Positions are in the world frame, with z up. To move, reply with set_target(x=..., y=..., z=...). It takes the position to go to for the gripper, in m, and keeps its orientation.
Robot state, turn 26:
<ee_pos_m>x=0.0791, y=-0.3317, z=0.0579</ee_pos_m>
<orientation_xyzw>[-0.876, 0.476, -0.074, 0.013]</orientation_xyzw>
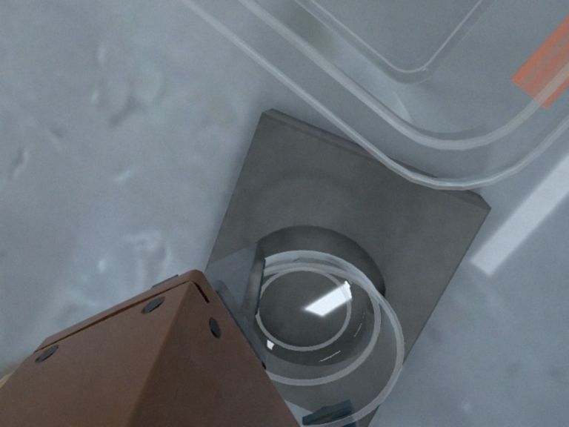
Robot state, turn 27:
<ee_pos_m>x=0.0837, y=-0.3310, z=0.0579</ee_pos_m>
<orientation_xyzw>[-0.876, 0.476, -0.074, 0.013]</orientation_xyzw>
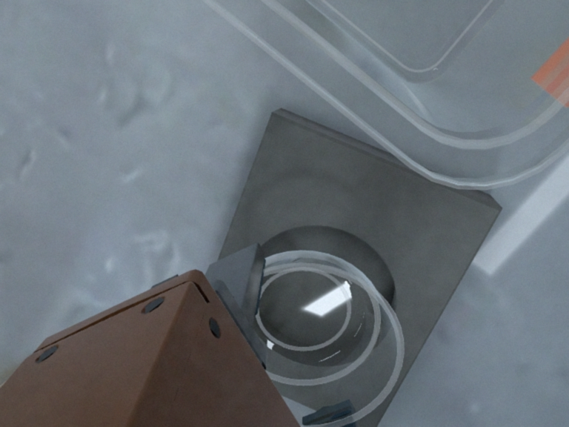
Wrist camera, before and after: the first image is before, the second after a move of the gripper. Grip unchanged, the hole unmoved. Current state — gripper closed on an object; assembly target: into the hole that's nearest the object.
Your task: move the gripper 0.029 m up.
set_target(x=0.0837, y=-0.3310, z=0.0869)
